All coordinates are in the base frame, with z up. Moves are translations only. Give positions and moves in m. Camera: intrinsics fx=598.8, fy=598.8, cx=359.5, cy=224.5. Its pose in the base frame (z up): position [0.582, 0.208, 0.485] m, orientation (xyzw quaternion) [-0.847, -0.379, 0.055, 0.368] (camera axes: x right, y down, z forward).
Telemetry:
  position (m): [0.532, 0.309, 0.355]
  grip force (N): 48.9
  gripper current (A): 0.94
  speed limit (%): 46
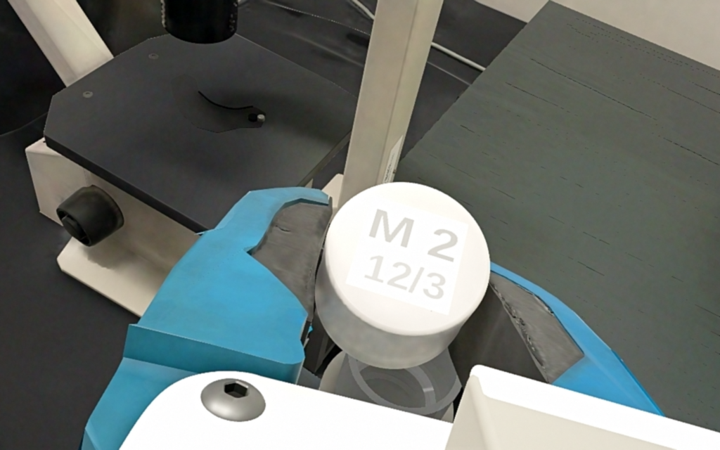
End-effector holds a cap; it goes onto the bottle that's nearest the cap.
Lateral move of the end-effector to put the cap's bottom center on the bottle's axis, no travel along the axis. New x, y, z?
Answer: [0.544, 0.310, 0.355]
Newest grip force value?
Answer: 48.9 N
